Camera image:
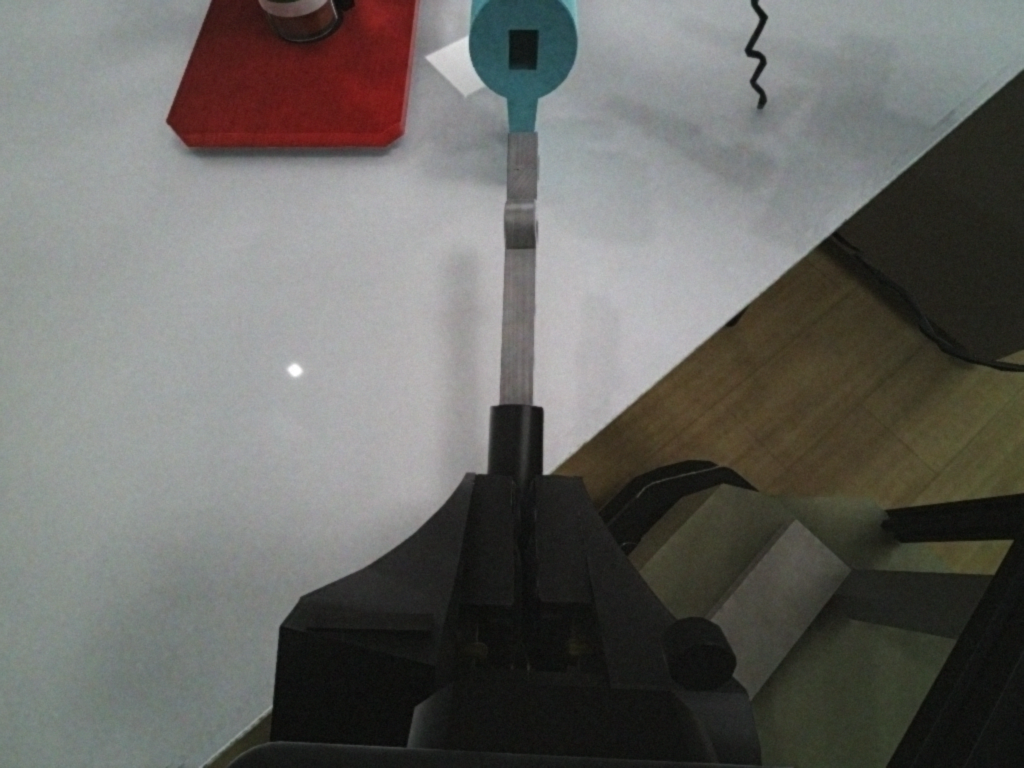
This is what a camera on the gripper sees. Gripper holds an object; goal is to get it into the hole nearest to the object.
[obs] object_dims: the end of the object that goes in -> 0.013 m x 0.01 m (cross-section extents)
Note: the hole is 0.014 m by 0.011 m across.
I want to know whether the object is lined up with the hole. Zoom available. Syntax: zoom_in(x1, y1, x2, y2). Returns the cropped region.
zoom_in(380, 0, 730, 350)
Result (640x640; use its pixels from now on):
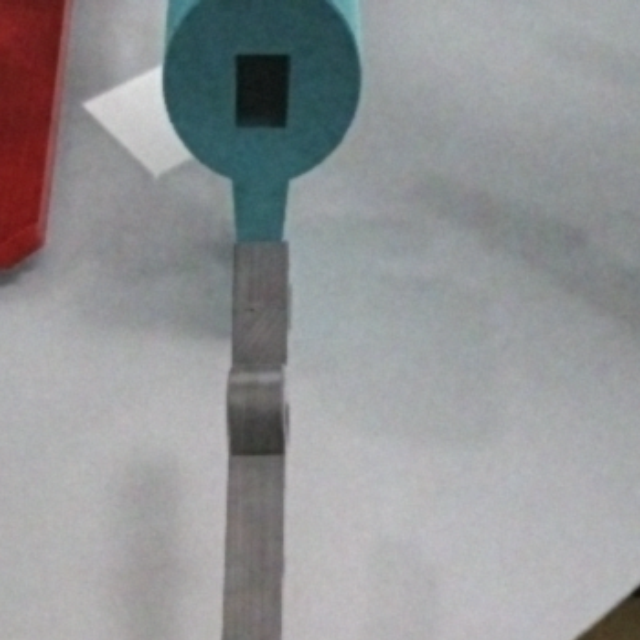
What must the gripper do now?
Tilt the object's rear end 9° closer to the camera, pivoting on its leading end. Turn it 6° clockwise, as seen from its rear end. Shift the object 1 mm left and 6 mm closer to the camera. Then push it straight in.
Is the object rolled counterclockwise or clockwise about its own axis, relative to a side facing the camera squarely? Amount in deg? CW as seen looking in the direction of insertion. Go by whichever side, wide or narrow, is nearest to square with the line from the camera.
6° counterclockwise
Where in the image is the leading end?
[264, 266]
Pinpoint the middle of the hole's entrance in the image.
[261, 92]
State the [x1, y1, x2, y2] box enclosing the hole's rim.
[234, 54, 290, 127]
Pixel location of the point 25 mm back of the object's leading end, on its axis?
[261, 383]
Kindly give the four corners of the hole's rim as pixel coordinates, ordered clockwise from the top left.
[234, 54], [290, 54], [287, 127], [235, 127]
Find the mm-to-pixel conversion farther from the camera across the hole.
5.2
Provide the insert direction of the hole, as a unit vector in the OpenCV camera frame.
[0.02, -0.93, 0.36]
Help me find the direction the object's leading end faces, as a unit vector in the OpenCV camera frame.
[0.03, -0.98, 0.21]
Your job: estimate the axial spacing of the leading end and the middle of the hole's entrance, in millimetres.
41
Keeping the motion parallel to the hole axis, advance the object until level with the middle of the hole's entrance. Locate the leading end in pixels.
[265, 120]
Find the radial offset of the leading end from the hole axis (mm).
6
